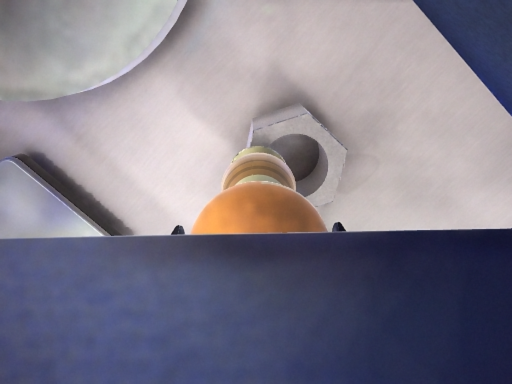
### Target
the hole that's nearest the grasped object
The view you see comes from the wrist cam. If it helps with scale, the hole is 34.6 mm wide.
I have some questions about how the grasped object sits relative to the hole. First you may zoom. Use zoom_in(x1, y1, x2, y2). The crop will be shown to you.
zoom_in(100, 60, 340, 300)
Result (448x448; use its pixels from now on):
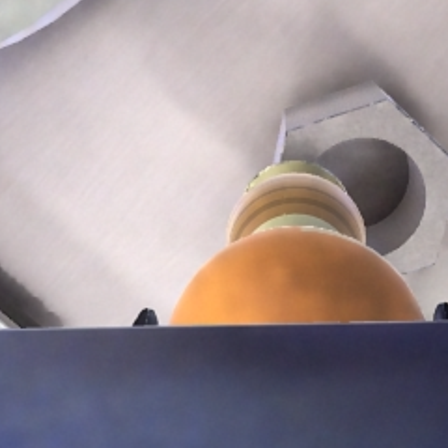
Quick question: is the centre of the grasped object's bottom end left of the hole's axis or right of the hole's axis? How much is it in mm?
19 mm left
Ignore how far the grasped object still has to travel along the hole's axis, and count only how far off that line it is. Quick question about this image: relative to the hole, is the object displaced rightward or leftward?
It's displaced leftward.
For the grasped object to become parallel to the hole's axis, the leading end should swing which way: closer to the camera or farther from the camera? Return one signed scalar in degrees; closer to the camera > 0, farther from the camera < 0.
-1
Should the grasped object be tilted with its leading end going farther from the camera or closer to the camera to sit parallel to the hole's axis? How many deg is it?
1° farther
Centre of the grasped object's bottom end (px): (295, 215)
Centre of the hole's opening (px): (363, 200)
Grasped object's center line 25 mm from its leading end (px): (295, 246)
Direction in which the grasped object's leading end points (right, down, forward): [0.00, -0.33, 0.94]
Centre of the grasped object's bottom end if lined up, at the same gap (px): (365, 206)
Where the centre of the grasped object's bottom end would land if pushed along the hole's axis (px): (294, 208)
